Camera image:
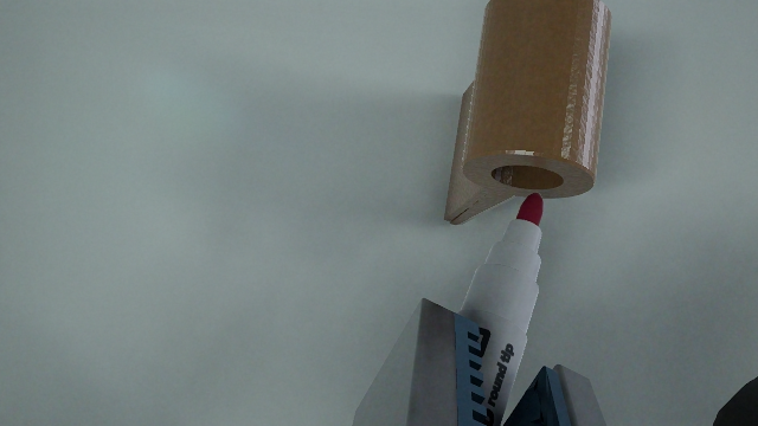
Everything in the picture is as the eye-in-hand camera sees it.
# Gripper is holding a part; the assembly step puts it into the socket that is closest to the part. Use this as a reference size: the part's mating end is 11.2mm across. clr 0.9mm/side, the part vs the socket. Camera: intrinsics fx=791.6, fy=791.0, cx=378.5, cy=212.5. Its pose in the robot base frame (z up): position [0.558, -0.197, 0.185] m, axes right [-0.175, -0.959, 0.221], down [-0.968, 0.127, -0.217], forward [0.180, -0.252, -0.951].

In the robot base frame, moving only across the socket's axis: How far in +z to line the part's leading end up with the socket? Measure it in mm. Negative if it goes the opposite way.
-0.7

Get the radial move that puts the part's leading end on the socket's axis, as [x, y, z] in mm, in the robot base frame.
[0.7, 1.9, -0.7]

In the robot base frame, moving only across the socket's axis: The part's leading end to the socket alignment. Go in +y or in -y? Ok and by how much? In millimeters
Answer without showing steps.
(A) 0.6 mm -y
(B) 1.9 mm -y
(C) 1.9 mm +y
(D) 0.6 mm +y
C

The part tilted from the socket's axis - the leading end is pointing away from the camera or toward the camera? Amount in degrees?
Away, 14°

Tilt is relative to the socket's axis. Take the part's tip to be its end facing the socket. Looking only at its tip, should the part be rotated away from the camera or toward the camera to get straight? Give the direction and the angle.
Toward the camera, 14°

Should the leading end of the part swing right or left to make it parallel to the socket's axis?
Left

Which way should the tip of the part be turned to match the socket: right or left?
Left

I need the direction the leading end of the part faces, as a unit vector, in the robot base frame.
[0.81, -0.57, -0.15]
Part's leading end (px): x=537, y=194
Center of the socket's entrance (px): x=526, y=177
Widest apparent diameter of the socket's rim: 73 px
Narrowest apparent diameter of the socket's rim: 23 px
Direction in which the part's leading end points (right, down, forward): [0.37, -0.83, 0.43]
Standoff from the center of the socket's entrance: 2.8 mm
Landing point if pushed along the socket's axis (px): x=538, y=179
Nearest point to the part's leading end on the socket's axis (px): x=525, y=192
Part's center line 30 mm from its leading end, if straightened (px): x=516, y=362
